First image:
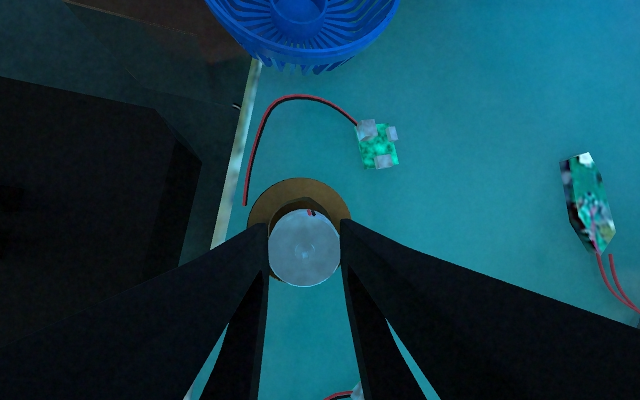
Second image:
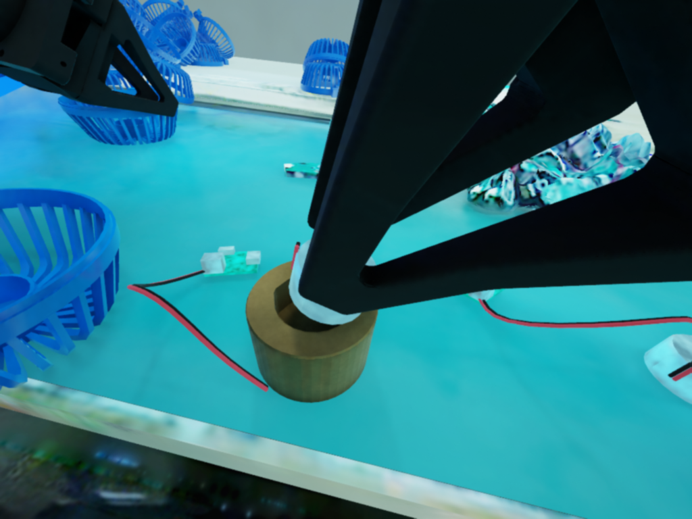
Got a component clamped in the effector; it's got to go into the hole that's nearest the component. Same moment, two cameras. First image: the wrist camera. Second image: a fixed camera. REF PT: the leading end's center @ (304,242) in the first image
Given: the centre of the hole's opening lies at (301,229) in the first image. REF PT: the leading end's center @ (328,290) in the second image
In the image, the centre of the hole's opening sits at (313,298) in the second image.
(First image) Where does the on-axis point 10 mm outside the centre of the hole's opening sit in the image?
(303,229)

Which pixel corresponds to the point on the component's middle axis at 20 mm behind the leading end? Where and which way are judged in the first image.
(305,259)

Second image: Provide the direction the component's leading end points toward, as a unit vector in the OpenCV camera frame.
[-0.29, 0.69, 0.66]

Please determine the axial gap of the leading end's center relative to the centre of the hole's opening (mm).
3 mm

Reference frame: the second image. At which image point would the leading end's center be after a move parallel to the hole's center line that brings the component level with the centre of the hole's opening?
(328,297)

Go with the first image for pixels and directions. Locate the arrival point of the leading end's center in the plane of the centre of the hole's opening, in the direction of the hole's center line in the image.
(303,241)

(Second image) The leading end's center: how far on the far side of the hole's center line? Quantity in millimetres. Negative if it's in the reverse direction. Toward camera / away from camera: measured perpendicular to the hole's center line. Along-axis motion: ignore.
0

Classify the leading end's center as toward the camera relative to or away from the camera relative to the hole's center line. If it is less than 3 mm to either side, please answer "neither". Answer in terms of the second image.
neither

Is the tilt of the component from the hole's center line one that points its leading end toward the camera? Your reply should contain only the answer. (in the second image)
No

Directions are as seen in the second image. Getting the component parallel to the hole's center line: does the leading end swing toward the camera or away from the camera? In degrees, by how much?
Toward, 5°

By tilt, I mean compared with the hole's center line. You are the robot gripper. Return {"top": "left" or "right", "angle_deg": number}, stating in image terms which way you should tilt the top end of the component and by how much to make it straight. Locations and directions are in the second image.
{"top": "left", "angle_deg": 12}

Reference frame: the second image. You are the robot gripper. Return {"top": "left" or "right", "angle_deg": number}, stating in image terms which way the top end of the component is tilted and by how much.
{"top": "right", "angle_deg": 12}
